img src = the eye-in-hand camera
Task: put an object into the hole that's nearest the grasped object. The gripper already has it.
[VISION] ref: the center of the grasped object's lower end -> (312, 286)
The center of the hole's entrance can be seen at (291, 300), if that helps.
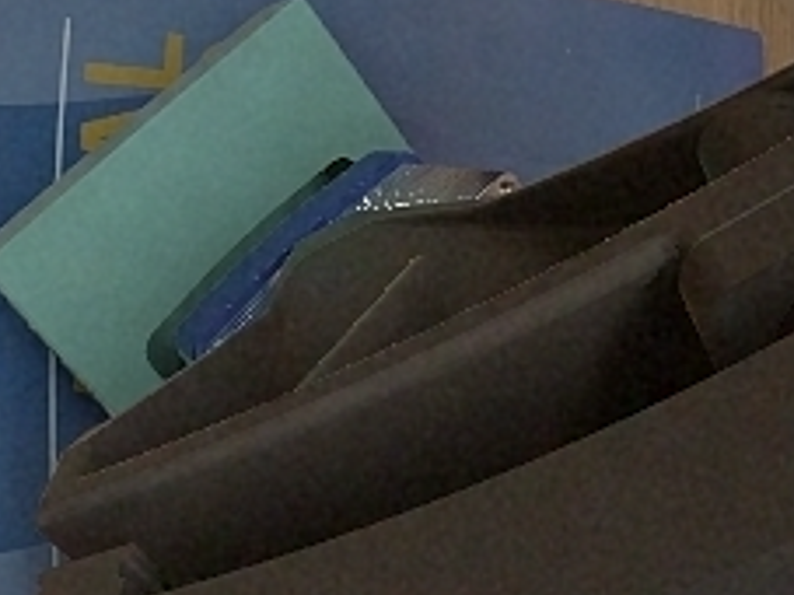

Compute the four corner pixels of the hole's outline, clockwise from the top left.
(130, 343), (342, 142), (428, 259), (238, 459)

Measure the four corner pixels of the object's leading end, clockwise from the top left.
(158, 328), (372, 136), (445, 246), (251, 435)

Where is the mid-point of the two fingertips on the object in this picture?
(372, 285)

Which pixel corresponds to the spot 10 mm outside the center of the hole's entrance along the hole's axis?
(316, 307)

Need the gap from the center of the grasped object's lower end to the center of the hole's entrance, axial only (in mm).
8.9

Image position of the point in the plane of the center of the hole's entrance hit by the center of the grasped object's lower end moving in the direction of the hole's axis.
(290, 281)

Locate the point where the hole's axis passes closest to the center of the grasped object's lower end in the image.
(313, 306)

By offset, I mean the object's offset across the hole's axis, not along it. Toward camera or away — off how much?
1.1 mm toward the camera.

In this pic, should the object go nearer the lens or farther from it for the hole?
Farther

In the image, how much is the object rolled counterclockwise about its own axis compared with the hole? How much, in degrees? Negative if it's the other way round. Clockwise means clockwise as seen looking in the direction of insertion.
-0.7

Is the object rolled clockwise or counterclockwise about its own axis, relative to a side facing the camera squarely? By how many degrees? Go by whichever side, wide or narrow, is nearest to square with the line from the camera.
28.9 degrees clockwise

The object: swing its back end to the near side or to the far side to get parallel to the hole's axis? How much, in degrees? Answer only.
0.3 degrees to the far side

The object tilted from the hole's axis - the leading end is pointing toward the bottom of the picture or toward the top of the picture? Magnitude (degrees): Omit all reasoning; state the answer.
4.0 degrees up
